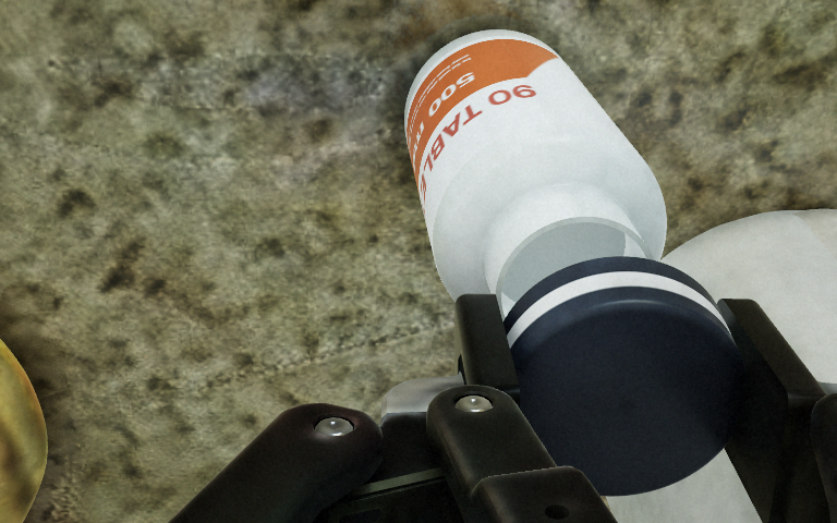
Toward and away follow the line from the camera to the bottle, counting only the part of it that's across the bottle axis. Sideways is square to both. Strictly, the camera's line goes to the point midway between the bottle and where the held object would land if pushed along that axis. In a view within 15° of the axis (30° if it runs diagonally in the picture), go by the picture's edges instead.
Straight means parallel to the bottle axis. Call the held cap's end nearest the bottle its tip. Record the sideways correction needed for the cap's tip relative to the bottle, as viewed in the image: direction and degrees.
Left, 6°

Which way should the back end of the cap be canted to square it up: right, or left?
It should be canted right.

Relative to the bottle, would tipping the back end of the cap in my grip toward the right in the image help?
Yes
